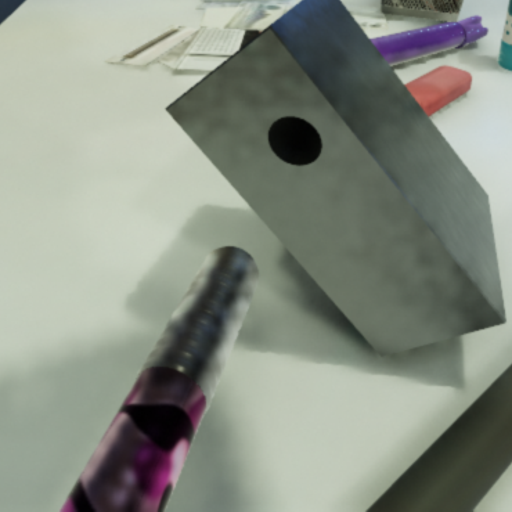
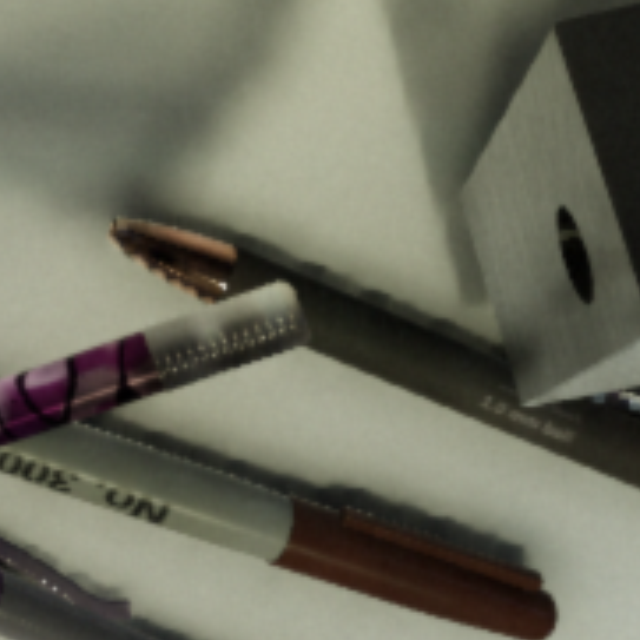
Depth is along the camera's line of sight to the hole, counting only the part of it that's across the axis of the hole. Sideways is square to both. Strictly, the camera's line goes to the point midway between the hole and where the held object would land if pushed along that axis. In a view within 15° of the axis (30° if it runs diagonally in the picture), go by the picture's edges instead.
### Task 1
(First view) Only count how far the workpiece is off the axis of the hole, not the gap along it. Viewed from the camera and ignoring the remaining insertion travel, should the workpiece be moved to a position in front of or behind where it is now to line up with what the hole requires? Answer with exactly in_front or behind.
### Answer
in_front

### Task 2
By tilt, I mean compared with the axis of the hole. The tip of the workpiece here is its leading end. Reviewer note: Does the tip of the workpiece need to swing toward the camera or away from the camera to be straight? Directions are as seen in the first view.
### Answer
The tip needs to swing 8° toward the camera.

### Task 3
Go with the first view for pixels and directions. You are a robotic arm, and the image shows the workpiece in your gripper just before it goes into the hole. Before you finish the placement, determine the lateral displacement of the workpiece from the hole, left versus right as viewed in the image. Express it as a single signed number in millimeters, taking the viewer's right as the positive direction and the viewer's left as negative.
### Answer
+1.7 mm

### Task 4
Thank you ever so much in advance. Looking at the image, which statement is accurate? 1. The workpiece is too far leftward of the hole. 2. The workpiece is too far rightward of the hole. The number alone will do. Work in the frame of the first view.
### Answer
2

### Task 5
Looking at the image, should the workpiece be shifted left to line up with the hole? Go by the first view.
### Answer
Yes

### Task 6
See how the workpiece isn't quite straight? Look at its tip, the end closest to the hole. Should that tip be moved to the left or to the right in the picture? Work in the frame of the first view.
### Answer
Right
